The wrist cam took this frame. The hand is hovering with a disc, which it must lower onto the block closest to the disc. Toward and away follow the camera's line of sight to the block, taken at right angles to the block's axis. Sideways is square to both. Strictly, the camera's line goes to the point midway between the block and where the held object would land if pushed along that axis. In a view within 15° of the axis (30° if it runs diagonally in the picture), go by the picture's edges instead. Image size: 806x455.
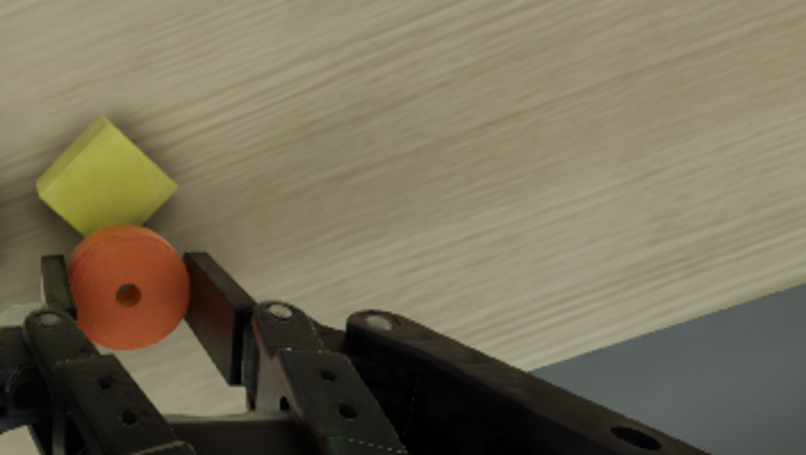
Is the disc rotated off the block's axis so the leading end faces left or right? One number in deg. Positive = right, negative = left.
-0.8
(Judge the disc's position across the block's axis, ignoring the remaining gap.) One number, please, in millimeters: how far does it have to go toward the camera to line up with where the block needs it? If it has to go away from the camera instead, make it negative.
+26 mm
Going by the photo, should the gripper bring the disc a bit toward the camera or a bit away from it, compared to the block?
A bit toward the camera, 26 mm.
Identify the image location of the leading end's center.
(121,280)
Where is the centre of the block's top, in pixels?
(109,192)
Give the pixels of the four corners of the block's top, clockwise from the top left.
(109,121), (181,188), (108,259), (37,196)
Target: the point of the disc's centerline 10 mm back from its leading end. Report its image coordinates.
(129,294)
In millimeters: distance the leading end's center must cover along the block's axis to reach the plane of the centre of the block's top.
4 mm
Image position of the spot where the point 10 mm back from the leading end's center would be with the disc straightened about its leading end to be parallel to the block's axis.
(129,295)
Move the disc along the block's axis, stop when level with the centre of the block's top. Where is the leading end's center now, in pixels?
(119,274)
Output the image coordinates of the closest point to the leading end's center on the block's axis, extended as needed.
(111,196)
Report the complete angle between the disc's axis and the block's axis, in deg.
1.4°
